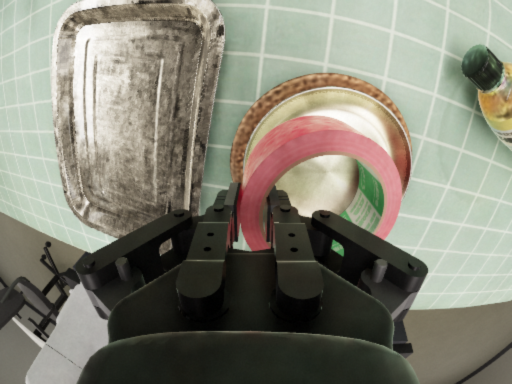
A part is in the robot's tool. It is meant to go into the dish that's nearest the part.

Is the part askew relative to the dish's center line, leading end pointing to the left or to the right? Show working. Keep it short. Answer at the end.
Leading end at [311, 184]
30 mm back along its center line: [321, 205]
If it were straight, that would be at [314, 206]
The difference has a component of 7.0 px to the right
At about 1.58 px/mm, that's 7.0 / 1.58 = 4.4 mm
Its back end leans asin(4.4 / 30) = 8° that way, so its leading end points to the left
So: left

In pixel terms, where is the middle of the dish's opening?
[331, 178]

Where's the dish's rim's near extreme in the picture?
[311, 92]

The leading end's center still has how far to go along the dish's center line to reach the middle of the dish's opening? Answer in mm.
10.6 mm

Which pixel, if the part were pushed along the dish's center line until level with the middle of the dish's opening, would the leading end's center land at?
[311, 178]
